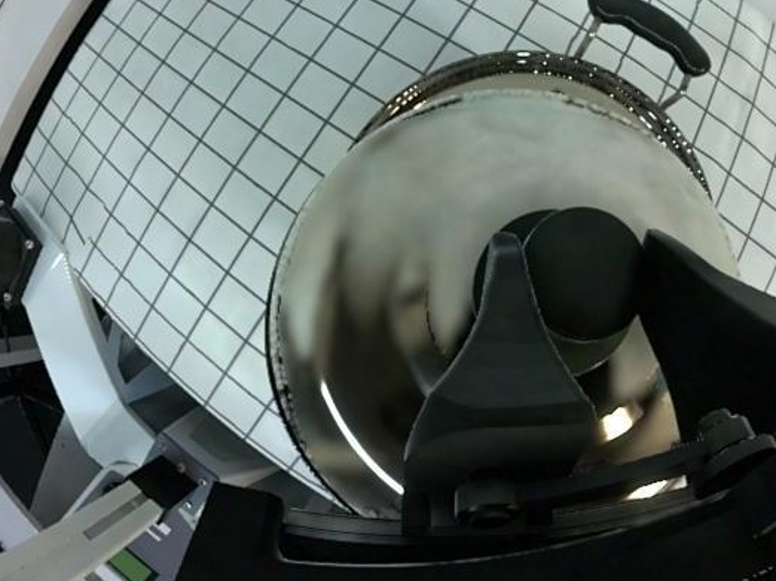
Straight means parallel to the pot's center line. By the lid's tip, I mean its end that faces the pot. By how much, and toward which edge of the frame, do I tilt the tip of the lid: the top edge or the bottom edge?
16.2° toward the top edge

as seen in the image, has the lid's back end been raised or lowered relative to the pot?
it's been raised.

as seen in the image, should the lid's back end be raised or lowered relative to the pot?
it should be lowered.

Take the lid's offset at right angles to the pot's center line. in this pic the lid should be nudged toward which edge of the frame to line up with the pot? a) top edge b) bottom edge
a

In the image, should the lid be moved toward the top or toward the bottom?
Top

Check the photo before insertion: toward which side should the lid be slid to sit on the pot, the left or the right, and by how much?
The right, 14 mm

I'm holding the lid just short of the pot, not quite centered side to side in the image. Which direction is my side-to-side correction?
Rightward.

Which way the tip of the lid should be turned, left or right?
It should be turned to the right.

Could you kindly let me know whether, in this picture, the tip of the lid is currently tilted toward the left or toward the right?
The tip is tilted toward the left.
